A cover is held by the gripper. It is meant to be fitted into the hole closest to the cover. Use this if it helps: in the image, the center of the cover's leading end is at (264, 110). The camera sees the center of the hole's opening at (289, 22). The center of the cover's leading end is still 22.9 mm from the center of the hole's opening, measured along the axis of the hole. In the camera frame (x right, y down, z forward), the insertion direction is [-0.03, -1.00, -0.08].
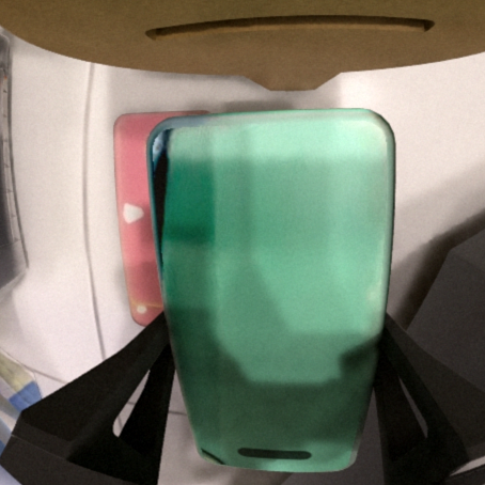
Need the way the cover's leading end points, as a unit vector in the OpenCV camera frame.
[-0.04, -1.00, -0.09]
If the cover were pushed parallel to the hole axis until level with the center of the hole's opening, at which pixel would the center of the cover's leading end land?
(262, 38)
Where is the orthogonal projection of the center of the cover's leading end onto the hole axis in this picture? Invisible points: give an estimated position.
(292, 105)
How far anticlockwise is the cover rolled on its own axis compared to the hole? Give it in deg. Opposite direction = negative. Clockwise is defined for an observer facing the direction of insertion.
1
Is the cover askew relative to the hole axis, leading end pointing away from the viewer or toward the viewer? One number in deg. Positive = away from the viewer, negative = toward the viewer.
-1
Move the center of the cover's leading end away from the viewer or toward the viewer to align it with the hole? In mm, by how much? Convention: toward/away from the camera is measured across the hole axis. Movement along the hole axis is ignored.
toward, 14.0 mm
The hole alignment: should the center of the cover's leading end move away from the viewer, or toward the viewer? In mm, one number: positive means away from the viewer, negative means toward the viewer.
-14.0
